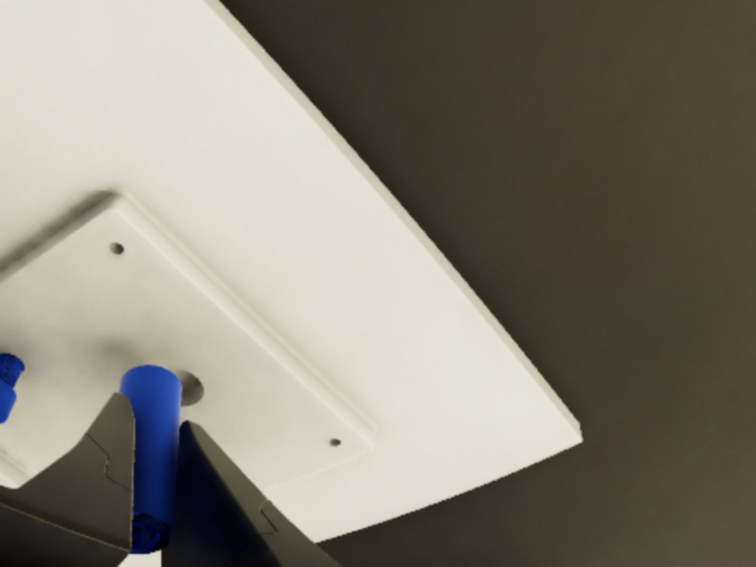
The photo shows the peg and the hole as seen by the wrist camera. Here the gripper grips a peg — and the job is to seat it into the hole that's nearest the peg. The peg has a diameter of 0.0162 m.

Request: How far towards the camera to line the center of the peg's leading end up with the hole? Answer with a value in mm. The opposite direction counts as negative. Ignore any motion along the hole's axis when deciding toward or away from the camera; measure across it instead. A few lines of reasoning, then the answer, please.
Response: Leading end at (150, 386), hole at (173, 387)
Gap along the axis ≈ 11.5 mm
Pushed straight in, it lands at (160, 355)
Its miss has a component of 27.6 px nearer to the camera
Scale that way ≈ 2.29 px/mm
Offset = 27.6 / 2.29 = 12.1 mm
So: -12.1

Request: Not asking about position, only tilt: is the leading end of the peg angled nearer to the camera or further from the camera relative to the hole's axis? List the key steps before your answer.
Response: If it were straight, the peg would be seen about 51° from end-on
It's seen about 43° from end-on
Its rear end leans 51 - 43 = 8° nearer to the camera, so its leading end points further from the camera
So: further
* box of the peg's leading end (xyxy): [119, 363, 181, 408]
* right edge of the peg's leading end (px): (181, 392)
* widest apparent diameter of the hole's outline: 61 px
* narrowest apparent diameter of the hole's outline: 38 px
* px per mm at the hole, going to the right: 3.5
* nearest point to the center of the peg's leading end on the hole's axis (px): (164, 418)
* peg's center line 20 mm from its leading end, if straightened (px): (131, 446)
